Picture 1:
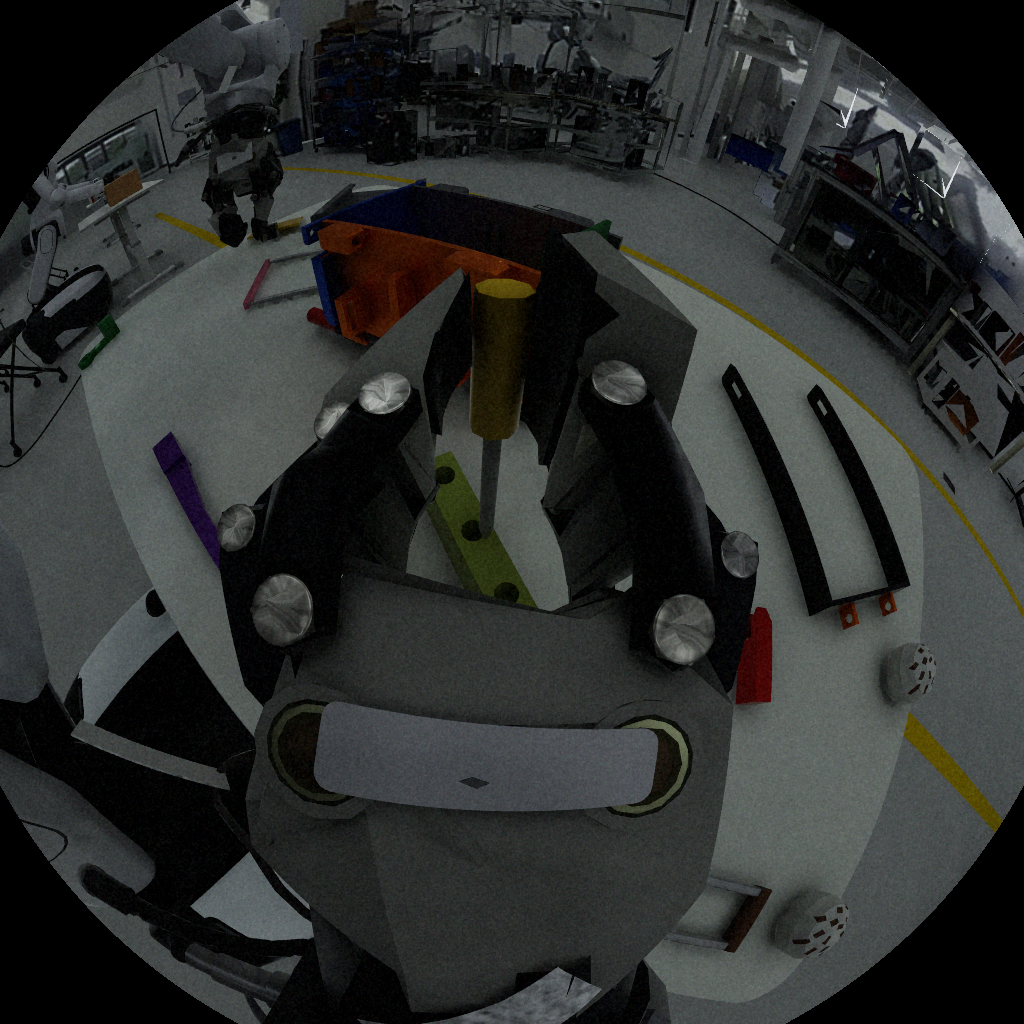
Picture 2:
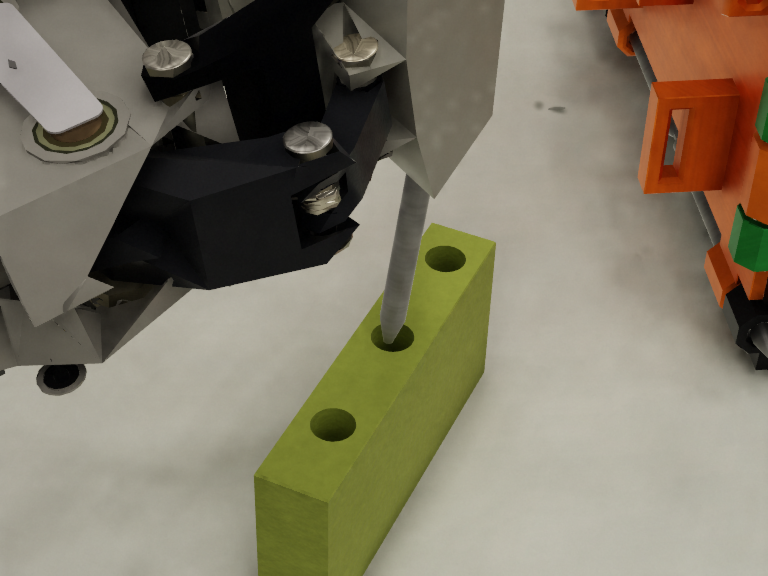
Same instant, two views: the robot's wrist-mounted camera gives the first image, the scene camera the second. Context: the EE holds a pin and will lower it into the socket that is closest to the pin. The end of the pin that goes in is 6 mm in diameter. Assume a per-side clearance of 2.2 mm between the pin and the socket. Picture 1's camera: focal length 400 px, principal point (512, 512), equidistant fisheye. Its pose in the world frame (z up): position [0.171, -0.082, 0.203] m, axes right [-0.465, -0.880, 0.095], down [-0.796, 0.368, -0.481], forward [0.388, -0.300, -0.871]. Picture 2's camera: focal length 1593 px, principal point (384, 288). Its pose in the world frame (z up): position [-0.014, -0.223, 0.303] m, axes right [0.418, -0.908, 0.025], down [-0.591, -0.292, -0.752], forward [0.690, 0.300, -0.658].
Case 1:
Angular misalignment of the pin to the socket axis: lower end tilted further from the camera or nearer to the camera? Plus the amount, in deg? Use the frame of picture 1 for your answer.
Nearer, 9°
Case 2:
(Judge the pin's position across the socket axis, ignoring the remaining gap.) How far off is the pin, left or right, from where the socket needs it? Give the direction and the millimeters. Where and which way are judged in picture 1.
5.6 mm right
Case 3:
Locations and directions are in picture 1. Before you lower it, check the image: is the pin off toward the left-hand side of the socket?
No
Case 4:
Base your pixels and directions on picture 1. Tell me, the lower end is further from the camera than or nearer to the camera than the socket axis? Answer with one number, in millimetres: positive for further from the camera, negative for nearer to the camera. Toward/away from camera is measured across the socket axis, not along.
-5.8
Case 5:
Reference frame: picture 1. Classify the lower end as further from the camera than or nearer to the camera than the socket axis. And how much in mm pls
Nearer, 5.8 mm
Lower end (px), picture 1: (485, 537)
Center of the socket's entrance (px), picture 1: (472, 530)
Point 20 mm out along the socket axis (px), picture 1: (473, 508)
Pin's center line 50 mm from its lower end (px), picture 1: (491, 449)
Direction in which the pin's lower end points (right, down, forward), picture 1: [-0.09, 0.62, 0.78]
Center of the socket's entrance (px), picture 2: (392, 336)
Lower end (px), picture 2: (387, 342)
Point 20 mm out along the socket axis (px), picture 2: (395, 272)
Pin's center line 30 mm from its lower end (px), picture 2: (408, 234)
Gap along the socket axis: 5.7 mm
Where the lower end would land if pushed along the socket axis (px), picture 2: (387, 359)
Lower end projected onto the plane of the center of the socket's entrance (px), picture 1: (485, 543)
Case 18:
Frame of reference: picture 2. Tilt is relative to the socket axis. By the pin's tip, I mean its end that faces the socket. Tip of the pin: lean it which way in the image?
Right
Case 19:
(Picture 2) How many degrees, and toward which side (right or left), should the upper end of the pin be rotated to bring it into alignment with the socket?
7° to the left
